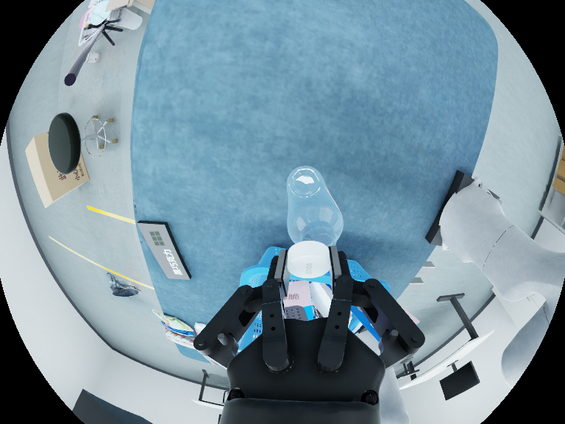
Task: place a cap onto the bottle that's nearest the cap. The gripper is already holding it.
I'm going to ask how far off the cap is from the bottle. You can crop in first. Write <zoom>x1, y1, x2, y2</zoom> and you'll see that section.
<zoom>270, 200, 370, 300</zoom>
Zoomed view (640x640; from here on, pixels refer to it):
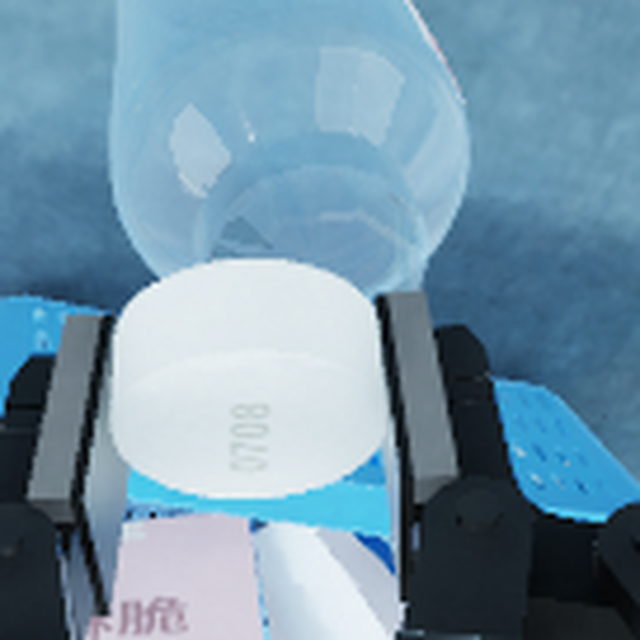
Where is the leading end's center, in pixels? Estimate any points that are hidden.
(247, 334)
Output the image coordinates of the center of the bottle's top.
(322, 296)
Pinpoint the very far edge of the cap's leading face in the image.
(266, 402)
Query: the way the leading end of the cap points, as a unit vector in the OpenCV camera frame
[0.06, -0.69, 0.72]
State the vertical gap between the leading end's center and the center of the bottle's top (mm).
7.4 mm
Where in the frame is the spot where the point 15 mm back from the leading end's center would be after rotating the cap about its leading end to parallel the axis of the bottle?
(257, 409)
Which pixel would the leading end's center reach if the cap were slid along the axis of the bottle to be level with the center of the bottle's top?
(242, 300)
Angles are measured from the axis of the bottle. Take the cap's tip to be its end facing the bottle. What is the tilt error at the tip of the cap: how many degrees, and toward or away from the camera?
15° toward the camera
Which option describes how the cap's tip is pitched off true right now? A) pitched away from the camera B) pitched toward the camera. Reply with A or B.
B
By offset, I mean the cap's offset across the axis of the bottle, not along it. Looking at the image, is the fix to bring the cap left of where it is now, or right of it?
The fix is to bring it right.
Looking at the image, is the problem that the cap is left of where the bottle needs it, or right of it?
It's left of it.
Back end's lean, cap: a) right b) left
b
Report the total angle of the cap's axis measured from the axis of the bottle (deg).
16 degrees
